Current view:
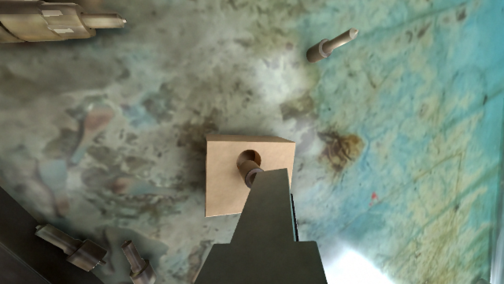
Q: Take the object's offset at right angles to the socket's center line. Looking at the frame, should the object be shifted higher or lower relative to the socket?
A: Higher

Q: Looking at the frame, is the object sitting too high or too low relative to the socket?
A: Too low
